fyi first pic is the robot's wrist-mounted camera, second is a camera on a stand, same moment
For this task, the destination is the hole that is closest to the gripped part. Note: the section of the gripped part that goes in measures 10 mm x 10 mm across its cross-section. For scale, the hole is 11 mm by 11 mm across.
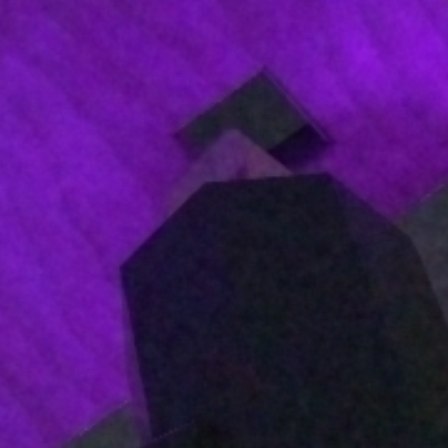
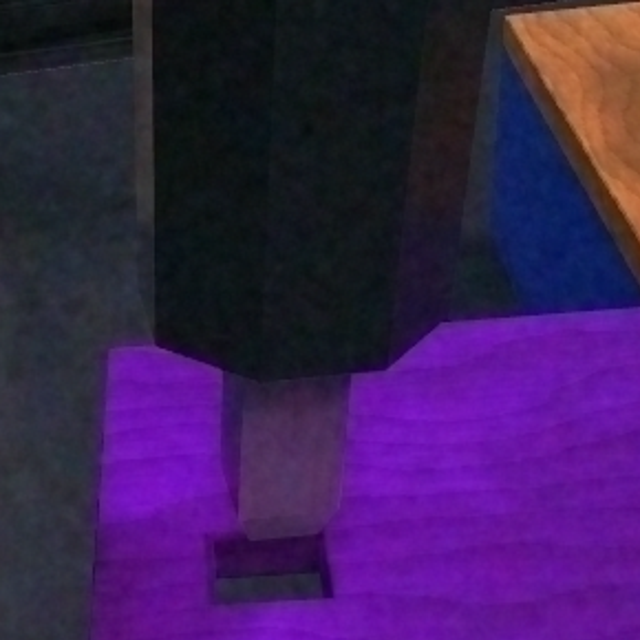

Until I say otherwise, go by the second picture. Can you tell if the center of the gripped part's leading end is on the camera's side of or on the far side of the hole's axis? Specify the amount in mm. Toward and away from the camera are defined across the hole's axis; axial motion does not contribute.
2.8 mm to the far side
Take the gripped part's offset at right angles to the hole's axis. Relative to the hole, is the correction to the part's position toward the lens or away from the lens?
Toward the lens
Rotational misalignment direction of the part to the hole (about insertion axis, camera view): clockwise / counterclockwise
counterclockwise
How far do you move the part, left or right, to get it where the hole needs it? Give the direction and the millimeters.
0.9 mm left
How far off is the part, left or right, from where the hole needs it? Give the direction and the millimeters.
0.9 mm right
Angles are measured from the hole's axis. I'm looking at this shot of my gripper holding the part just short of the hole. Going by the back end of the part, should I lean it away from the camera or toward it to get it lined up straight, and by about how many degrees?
Away from the camera, 1.9°
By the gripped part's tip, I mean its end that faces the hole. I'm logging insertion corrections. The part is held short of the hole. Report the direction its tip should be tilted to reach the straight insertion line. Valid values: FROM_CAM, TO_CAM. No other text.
TO_CAM
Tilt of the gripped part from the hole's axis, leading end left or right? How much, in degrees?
3.9 degrees left
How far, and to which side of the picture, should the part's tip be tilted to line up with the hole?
3.9° to the right
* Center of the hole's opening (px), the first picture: (251, 142)
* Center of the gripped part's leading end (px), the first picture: (229, 170)
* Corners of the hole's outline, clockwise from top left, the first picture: (169, 138), (264, 70), (331, 146), (238, 210)
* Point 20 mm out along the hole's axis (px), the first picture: (286, 258)
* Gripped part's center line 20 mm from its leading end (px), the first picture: (260, 278)
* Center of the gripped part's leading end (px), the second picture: (276, 518)
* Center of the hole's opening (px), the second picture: (269, 562)
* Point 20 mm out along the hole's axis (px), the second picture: (263, 389)
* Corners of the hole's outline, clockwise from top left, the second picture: (210, 532), (322, 525), (332, 594), (212, 601)
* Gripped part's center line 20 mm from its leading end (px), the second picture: (286, 343)
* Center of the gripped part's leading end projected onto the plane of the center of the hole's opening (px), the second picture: (277, 546)
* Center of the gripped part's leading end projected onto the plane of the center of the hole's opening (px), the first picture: (223, 151)
